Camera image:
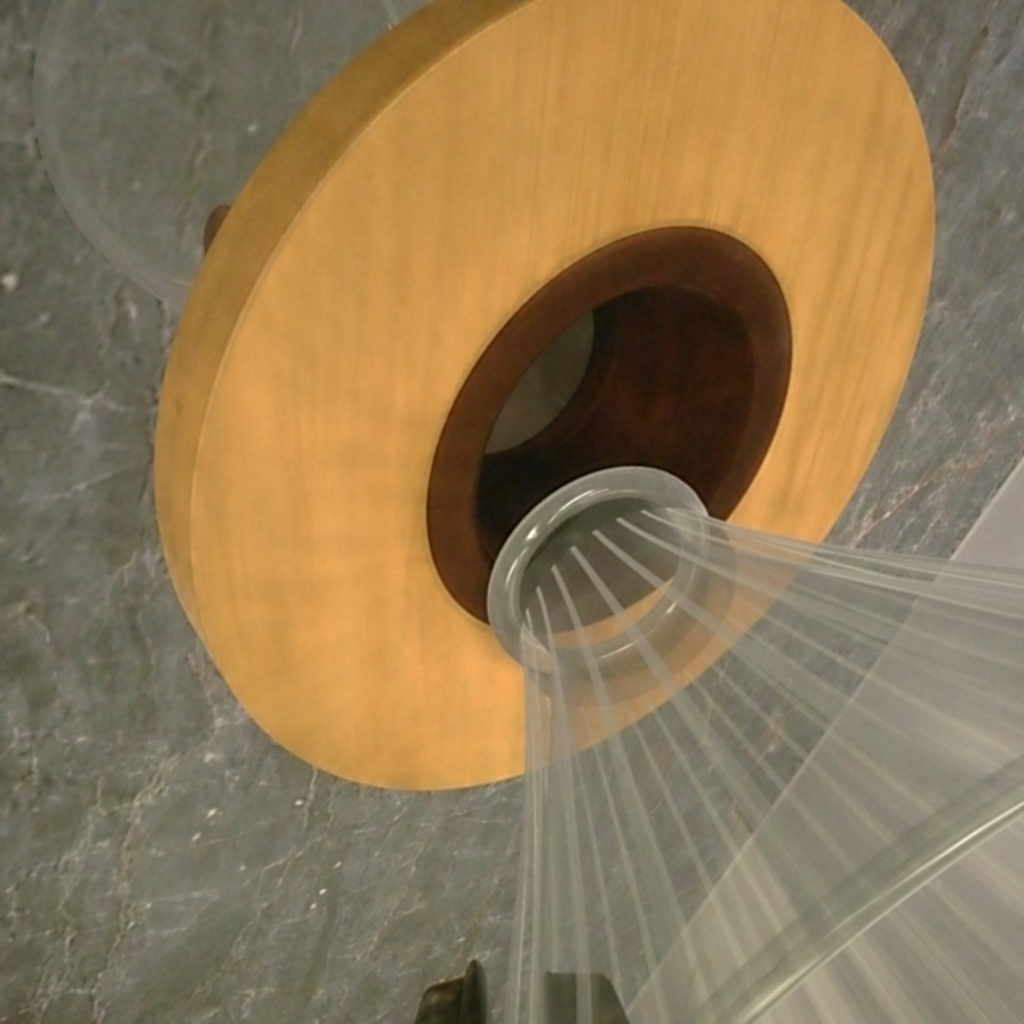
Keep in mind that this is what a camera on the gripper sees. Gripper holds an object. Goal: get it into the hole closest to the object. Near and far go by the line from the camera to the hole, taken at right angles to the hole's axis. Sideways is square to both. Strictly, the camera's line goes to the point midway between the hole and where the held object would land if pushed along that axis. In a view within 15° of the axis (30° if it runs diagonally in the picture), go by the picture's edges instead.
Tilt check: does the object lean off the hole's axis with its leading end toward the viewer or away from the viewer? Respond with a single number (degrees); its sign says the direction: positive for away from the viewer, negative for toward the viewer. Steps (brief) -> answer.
If it were straight, the object would be seen about 54° from end-on
It's seen about 45° from end-on
Its back end leans 54 - 45 = 9° toward the viewer, so its leading end points away from the viewer
=> 9

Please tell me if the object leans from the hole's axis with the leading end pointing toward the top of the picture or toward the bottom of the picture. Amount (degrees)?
up, 6 degrees

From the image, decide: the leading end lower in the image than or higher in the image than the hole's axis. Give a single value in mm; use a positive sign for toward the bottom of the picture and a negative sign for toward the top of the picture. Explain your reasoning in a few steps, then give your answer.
Leading end at [598, 570], hole at [625, 449]
Gap along the axis ≈ 5.3 mm
Pushed straight in, it lands at [575, 550]
Its miss has a component of 109.3 px toward the bottom of the picture
Scale that way ≈ 7.24 px/mm
Offset = 109.3 / 7.24 = 15.1 mm
=> 15.1

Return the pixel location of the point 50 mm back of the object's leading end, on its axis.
[818, 842]

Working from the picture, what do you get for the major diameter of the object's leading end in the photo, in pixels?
244 px

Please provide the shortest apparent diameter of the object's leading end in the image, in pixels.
173 px

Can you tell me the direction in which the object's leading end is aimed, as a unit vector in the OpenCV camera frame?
[-0.39, -0.51, 0.77]

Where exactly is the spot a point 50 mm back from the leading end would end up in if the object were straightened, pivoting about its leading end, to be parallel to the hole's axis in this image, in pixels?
[879, 825]

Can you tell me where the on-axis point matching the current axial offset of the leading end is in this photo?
[649, 467]
